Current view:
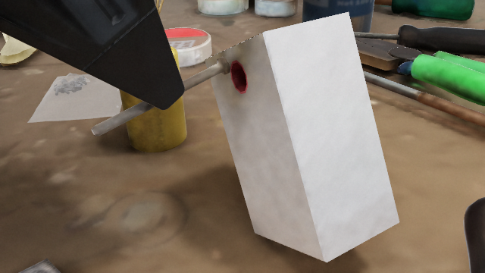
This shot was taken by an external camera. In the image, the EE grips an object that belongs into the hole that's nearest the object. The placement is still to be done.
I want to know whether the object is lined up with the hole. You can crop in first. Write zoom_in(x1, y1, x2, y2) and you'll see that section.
zoom_in(170, 20, 270, 120)
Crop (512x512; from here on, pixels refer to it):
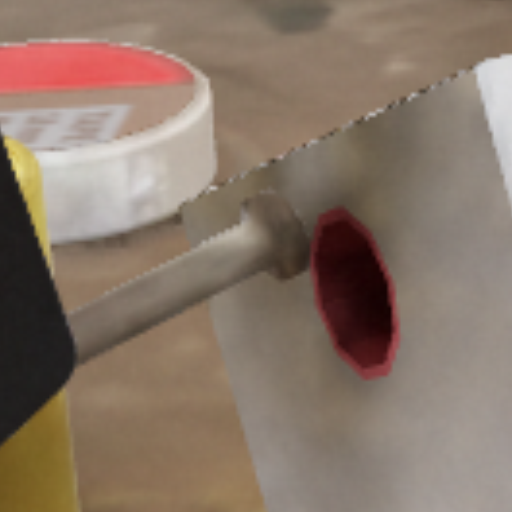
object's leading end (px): (292, 226)
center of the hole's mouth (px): (353, 294)
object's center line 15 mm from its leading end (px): (125, 312)
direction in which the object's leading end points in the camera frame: [0.79, -0.48, 0.39]
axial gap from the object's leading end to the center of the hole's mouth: 3.0 mm
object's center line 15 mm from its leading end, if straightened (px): (110, 274)
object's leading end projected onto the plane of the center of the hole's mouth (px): (326, 217)

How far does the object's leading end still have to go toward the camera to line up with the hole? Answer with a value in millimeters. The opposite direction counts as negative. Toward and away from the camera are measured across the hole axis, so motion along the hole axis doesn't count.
+1.0

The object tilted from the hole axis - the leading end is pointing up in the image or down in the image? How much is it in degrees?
up, 11°

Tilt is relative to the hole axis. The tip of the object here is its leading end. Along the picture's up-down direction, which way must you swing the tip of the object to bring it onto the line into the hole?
Downward
